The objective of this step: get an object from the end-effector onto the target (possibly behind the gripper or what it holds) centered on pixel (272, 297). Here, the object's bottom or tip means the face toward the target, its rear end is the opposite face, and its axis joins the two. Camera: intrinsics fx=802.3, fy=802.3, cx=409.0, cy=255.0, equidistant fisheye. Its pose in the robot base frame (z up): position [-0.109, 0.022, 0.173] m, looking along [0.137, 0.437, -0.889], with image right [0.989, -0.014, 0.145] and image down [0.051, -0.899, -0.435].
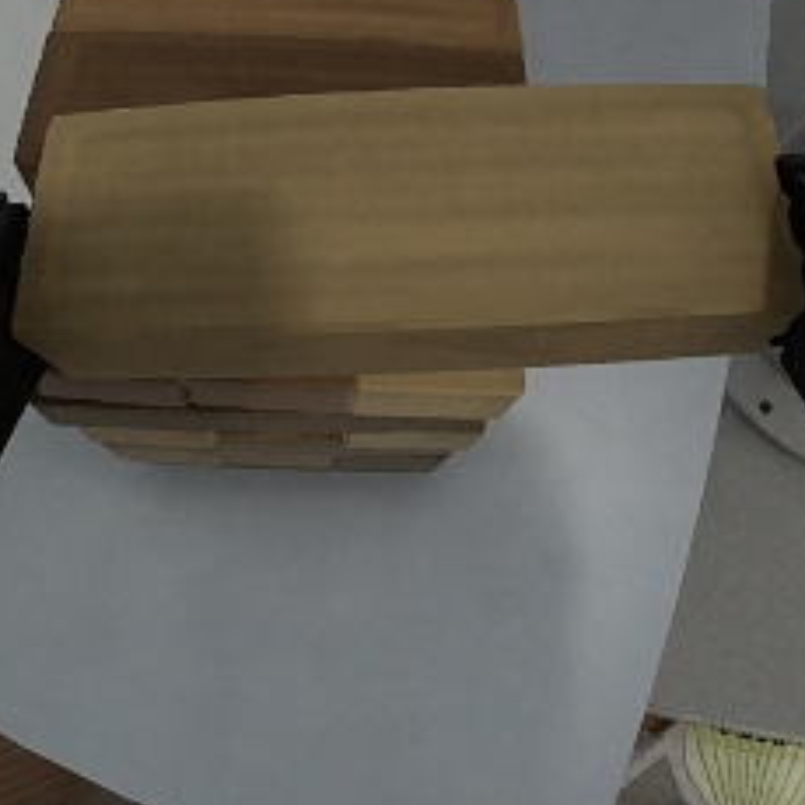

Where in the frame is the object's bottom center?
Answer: (410, 262)

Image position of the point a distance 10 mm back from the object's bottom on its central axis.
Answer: (406, 214)

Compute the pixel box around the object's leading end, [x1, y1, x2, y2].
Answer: [69, 153, 764, 380]

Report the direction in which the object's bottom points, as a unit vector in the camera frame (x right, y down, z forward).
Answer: [0.04, 0.41, 0.91]

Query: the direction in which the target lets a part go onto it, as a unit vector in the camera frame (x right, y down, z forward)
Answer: [-0.14, 0.43, 0.89]

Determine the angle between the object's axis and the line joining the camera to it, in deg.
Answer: 23.7°

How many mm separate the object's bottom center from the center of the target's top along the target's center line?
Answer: 27 mm

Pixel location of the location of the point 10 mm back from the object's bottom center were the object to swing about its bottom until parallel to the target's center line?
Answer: (428, 211)

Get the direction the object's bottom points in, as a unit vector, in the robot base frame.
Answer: [0.18, 0.03, -0.98]

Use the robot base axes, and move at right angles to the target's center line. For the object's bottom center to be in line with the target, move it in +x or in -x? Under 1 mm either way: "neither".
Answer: -x

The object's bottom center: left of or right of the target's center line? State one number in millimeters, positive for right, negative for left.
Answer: 14

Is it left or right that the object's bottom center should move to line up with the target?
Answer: left

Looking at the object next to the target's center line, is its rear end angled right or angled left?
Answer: left

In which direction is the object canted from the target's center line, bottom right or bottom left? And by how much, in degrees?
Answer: right, 10.2°

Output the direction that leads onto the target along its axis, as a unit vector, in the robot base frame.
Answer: [0.00, 0.00, -1.00]

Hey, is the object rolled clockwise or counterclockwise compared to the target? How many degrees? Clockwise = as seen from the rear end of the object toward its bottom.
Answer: counterclockwise, 0.9°

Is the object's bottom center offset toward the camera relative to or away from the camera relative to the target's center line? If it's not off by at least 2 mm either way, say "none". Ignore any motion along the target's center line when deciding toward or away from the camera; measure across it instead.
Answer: toward

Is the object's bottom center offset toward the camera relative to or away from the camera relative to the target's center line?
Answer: toward

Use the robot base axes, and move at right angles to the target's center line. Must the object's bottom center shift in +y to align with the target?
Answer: yes

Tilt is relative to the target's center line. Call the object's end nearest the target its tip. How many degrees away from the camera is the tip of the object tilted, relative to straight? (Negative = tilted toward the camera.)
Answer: 2.9°

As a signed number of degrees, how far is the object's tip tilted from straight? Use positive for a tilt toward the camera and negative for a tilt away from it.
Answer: -2.9°
